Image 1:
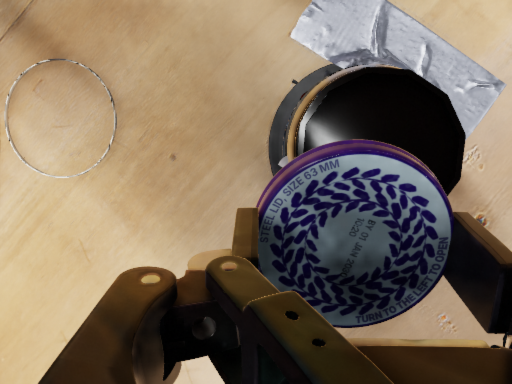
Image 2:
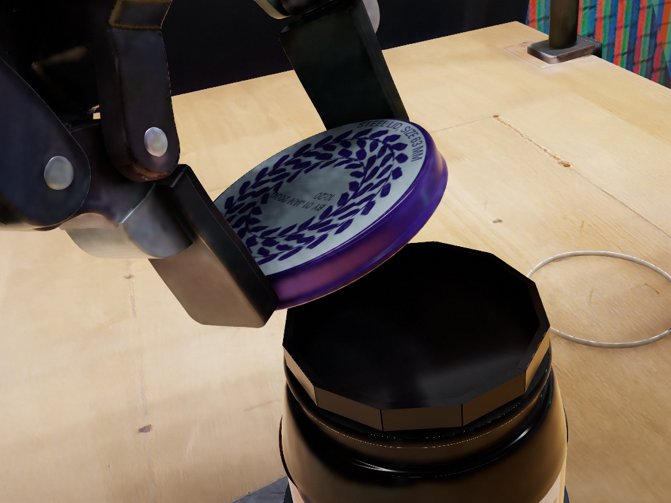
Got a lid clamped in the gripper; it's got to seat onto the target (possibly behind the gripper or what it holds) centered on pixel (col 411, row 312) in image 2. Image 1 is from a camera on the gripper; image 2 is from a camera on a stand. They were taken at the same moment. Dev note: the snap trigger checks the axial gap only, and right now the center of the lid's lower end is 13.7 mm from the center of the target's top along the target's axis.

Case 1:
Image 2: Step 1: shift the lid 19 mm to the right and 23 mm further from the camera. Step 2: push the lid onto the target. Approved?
Not yet. That move goes the wrong way. Tilt the lid's rear end 18° to the right, pivoting on its leading end. Shift the lid 19 mm to the right and 23 mm nearer to the camera. Then guide it straight on.
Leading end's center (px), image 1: (349, 234)
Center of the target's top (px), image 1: (379, 150)
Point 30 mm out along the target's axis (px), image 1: (390, 152)
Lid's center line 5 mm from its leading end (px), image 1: (352, 241)
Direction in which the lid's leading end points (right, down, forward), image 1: [0.00, -0.38, 0.93]
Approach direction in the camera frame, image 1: [0.13, -0.10, 0.99]
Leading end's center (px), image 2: (317, 219)
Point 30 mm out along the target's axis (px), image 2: (402, 196)
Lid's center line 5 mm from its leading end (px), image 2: (308, 202)
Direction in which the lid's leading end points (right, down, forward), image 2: [0.42, 0.77, 0.49]
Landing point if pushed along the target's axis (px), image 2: (324, 265)
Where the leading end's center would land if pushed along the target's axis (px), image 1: (347, 227)
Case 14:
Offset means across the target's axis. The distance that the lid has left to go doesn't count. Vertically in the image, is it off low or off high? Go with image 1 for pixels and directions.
Low
